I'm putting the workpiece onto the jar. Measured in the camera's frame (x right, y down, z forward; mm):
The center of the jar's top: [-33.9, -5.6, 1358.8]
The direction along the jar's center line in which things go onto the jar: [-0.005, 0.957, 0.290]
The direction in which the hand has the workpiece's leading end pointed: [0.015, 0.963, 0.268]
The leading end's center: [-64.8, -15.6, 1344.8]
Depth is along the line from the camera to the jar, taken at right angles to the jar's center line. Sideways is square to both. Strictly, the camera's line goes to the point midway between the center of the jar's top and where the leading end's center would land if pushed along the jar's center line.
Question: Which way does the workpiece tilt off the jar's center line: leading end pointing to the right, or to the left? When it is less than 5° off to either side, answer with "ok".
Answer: ok

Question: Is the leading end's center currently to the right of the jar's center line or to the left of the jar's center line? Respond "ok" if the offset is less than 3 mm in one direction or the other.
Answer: Left

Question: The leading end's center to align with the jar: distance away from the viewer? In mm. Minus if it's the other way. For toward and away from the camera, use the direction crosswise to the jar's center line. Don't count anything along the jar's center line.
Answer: +9.4

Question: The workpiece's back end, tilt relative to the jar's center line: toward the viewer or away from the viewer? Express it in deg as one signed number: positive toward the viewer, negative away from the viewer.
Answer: -1
